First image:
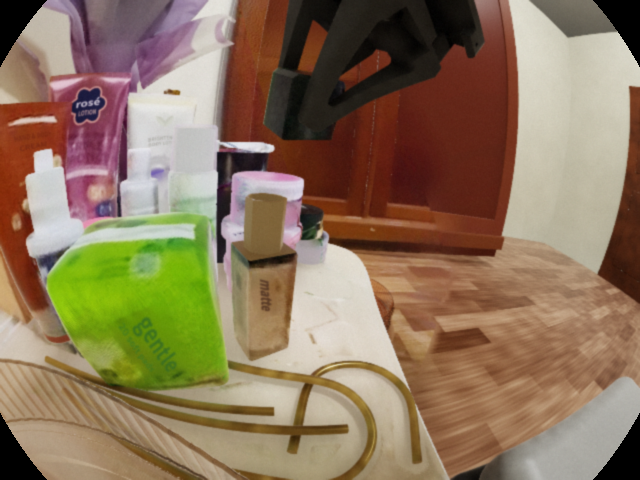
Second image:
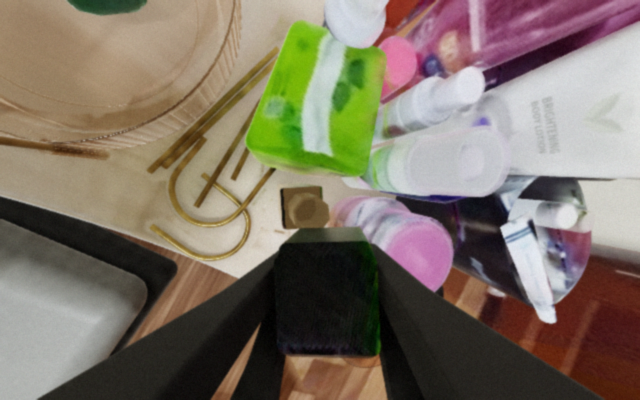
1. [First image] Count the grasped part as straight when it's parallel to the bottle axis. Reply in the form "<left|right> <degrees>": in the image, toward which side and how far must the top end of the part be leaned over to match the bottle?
left 4
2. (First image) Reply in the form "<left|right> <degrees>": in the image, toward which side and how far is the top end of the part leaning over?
right 4
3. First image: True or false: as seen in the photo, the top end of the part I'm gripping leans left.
False
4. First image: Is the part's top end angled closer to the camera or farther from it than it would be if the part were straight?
It's angled closer to the camera.
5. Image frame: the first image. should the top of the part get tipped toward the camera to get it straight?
no
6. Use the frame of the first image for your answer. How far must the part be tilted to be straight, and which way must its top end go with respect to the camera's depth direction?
21 degrees, top end away from the camera
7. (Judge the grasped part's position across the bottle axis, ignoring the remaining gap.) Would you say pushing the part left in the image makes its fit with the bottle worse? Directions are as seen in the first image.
No
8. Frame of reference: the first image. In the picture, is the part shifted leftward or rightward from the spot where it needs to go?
It's shifted rightward.
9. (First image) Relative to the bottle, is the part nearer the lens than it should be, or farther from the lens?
Farther
